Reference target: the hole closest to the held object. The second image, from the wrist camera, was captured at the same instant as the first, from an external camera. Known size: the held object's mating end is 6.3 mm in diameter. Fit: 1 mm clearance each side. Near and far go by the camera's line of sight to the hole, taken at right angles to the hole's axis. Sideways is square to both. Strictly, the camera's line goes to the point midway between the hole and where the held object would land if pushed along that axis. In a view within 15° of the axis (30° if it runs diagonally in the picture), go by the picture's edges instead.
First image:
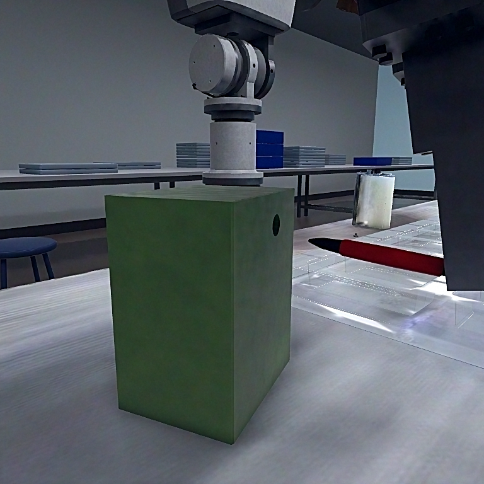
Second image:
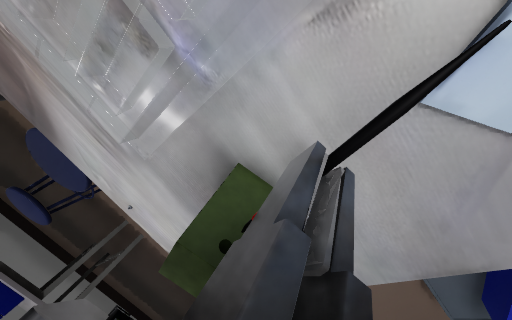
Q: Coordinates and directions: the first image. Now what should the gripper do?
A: Tilt the held object's back end 6° up in the image and 6° farther from the camera, pivoting on its leading end. Shift the held object 4.6 mm up in the image and 0.9 mm farther from the camera. Then push it straight in.
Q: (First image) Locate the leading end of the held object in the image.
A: (308, 240)
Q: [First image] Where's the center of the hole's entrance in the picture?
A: (276, 225)
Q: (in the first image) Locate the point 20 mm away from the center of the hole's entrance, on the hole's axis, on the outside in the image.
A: (329, 229)
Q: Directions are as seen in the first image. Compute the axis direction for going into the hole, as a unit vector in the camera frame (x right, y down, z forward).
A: [-0.91, -0.09, 0.40]
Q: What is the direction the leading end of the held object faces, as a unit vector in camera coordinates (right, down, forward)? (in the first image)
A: [-0.86, -0.19, 0.48]
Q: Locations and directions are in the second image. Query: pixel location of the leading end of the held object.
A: (242, 231)
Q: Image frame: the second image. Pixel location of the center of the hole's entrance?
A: (225, 246)
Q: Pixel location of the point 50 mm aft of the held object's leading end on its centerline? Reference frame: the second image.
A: (312, 176)
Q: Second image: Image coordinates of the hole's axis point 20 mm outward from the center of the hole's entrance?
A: (242, 230)
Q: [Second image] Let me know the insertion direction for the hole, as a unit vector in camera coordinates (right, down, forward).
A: [-0.48, 0.66, 0.58]
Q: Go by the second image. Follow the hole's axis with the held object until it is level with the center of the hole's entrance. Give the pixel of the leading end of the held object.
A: (231, 242)
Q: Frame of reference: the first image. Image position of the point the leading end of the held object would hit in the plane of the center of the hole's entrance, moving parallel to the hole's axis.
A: (274, 237)
